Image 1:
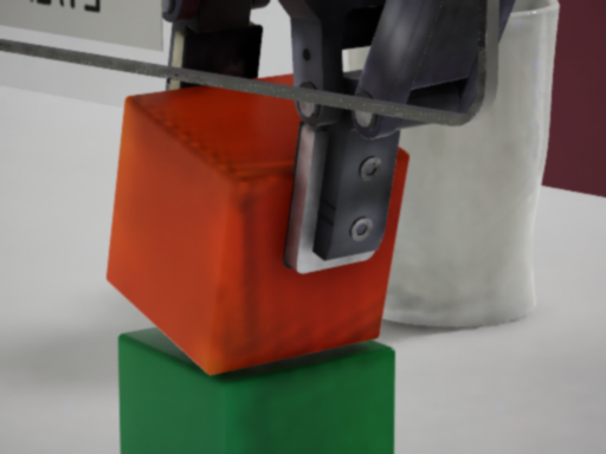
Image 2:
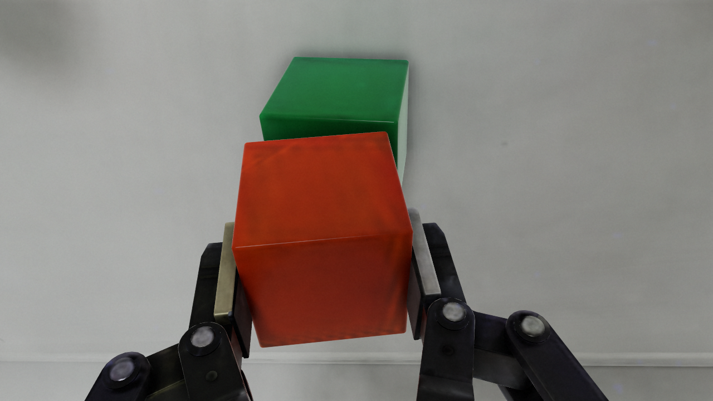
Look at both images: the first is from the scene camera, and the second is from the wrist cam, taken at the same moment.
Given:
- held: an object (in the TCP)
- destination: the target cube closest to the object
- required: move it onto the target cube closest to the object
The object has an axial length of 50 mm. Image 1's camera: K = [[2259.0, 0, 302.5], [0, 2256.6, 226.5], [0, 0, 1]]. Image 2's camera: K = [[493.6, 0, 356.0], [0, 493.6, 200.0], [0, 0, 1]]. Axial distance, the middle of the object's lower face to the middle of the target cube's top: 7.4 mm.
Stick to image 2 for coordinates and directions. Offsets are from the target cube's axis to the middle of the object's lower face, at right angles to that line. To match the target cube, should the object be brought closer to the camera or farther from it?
Closer
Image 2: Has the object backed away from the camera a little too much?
Yes
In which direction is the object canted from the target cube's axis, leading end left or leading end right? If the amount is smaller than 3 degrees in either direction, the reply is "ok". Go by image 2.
Left
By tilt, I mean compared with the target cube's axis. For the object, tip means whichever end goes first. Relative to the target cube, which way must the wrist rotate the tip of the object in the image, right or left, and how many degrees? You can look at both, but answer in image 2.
Right, 14 degrees
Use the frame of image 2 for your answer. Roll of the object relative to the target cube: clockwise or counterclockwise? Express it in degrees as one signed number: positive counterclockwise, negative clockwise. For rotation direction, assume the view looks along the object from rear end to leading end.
-1
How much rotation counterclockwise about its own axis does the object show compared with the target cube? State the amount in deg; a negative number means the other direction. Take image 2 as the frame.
-1
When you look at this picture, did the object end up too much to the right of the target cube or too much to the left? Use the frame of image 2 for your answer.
left
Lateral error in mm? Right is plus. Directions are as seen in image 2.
-1.6 mm
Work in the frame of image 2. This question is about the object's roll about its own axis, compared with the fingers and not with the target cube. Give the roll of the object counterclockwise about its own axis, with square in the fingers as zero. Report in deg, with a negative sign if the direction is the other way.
0
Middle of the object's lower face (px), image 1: (241,310)
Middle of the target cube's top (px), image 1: (255,340)
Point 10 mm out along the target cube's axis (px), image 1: (254,300)
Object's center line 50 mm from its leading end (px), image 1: (266,123)
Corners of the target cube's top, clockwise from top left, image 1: (114,332), (278,301), (398,347), (228,383)
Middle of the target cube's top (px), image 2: (331,173)
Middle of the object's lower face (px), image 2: (321,189)
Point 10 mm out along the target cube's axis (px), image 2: (325,190)
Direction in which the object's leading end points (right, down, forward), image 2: [-0.10, -0.66, 0.75]
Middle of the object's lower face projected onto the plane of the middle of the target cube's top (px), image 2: (325,177)
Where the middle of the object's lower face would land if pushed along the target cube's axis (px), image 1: (241,339)
